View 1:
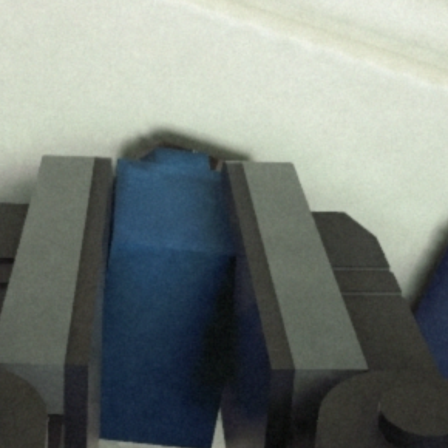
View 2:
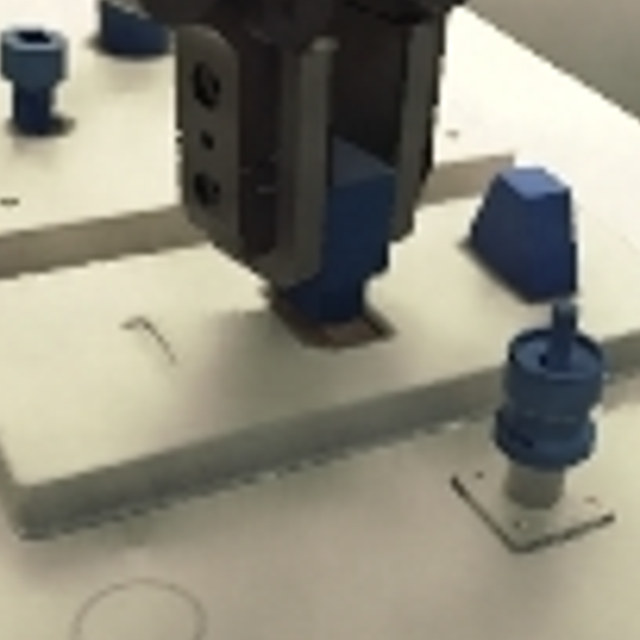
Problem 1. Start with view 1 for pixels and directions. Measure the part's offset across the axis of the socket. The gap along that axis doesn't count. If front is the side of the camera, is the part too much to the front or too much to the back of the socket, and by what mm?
Too much to the front, 1.8 mm.
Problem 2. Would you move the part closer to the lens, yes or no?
No
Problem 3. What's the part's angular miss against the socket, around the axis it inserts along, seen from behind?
9.8 degrees counterclockwise
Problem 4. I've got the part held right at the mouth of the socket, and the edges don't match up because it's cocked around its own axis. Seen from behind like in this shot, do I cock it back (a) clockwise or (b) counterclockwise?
a
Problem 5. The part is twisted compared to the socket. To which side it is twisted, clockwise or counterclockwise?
Counterclockwise
